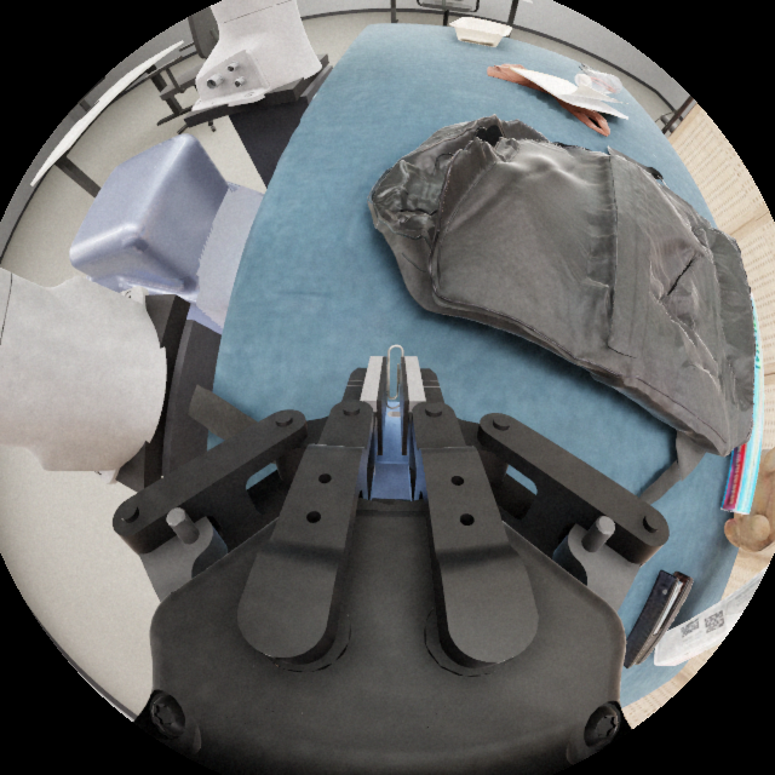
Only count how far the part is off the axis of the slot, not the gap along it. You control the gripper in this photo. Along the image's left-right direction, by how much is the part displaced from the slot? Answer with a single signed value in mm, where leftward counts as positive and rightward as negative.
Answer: +4 mm

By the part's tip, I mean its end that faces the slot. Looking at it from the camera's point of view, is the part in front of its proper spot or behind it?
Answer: front

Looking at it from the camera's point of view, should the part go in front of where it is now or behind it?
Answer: behind

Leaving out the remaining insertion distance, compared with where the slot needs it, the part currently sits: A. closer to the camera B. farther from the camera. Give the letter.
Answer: A
